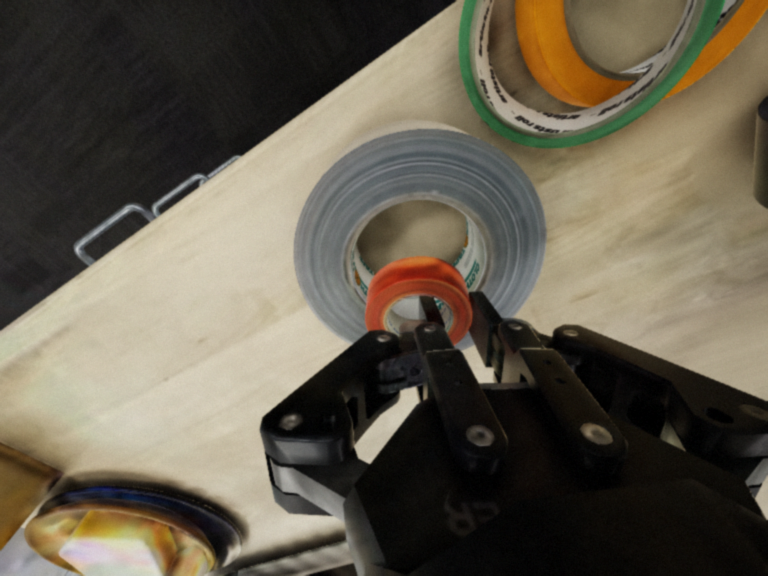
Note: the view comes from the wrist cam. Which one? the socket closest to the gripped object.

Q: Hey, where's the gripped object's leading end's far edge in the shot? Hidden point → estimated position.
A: [423, 332]

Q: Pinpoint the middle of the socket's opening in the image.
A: [417, 267]

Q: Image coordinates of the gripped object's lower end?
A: [416, 297]

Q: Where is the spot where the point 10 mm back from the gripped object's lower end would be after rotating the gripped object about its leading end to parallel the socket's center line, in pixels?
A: [418, 308]

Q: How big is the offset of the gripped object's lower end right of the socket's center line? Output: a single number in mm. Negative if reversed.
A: -3

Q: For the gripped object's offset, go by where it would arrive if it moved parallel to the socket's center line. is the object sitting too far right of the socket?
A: no

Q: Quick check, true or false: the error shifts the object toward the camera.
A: False

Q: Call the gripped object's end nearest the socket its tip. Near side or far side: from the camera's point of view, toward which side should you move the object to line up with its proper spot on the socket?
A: Near side

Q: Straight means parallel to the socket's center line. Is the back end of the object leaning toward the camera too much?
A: No

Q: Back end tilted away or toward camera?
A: away

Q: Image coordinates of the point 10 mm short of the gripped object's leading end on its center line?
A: [418, 309]

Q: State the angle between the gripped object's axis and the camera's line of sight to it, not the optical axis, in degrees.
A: 39

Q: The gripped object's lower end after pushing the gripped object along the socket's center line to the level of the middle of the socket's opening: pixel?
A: [414, 285]

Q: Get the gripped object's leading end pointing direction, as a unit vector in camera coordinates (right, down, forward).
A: [0.00, -0.61, 0.79]
